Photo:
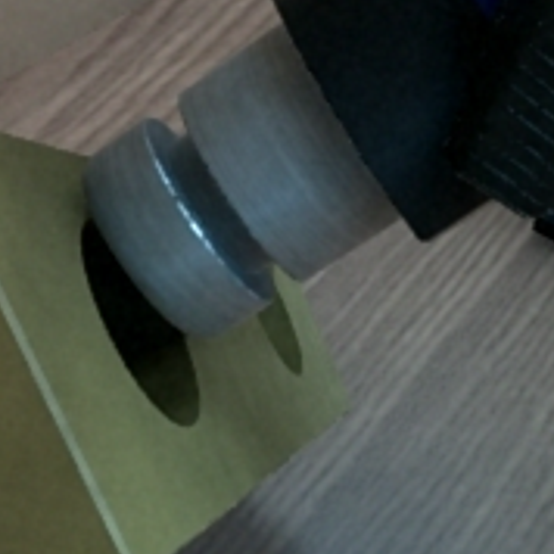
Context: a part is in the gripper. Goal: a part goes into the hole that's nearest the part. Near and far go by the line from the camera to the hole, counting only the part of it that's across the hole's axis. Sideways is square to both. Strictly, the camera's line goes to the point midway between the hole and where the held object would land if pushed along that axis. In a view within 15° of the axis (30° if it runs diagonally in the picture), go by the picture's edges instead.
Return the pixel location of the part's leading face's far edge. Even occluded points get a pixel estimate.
[173, 247]
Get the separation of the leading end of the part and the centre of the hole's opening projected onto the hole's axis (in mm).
2.4 mm
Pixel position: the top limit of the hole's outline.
[91, 217]
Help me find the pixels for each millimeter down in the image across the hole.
8.5
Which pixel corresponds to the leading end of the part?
[147, 255]
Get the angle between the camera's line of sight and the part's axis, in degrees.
74°
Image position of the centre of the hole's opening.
[144, 324]
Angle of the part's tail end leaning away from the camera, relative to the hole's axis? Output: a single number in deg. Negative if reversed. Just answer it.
0
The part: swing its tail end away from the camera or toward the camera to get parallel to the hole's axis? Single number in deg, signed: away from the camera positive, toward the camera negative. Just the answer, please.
0
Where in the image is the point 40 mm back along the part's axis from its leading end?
[417, 73]
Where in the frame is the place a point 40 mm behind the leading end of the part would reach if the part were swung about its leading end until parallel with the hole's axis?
[442, 125]
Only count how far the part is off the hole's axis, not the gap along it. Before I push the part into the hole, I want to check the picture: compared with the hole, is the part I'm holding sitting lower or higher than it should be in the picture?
higher
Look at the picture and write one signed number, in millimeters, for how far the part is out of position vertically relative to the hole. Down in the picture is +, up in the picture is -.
-7.3 mm
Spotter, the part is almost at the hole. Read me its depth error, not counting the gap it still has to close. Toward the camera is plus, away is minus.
-6.2 mm
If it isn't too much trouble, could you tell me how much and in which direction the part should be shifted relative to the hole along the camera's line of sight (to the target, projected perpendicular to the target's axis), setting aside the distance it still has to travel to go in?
6.2 mm toward the camera
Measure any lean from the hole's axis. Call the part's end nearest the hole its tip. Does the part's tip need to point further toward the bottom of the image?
No
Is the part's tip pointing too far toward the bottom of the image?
Yes
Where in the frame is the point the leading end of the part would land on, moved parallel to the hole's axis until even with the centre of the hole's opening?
[130, 262]
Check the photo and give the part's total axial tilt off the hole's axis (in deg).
9°
